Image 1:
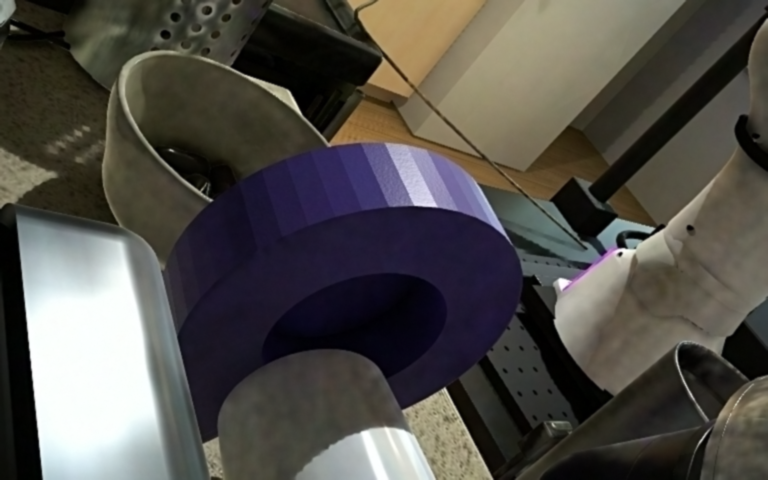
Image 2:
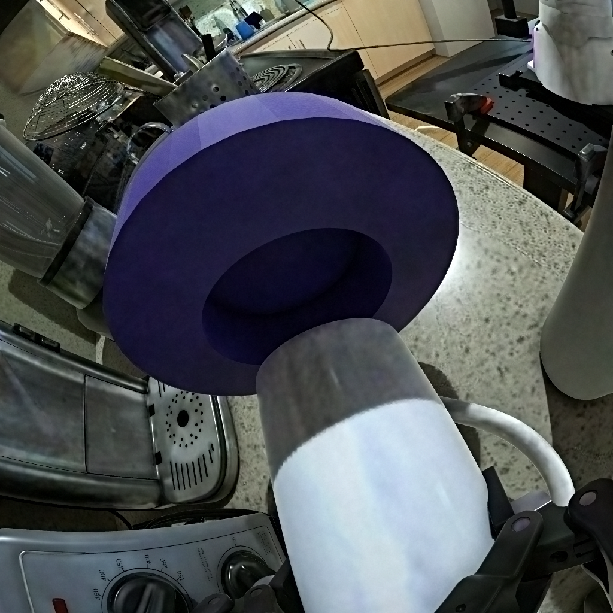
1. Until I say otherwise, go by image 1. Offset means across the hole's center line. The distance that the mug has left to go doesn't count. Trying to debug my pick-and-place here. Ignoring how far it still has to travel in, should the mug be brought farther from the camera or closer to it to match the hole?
Closer
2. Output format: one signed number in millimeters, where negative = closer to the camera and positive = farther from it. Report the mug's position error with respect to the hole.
18.4
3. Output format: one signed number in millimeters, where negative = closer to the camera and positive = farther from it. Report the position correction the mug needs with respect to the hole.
-18.4
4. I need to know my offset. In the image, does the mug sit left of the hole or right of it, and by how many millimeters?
Left of it, 29.7 mm
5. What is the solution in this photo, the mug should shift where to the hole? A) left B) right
B
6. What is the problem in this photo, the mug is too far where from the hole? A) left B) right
A
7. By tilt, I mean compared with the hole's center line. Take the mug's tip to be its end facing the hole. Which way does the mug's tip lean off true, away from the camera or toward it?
Away
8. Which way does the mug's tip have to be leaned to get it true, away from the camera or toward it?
Toward
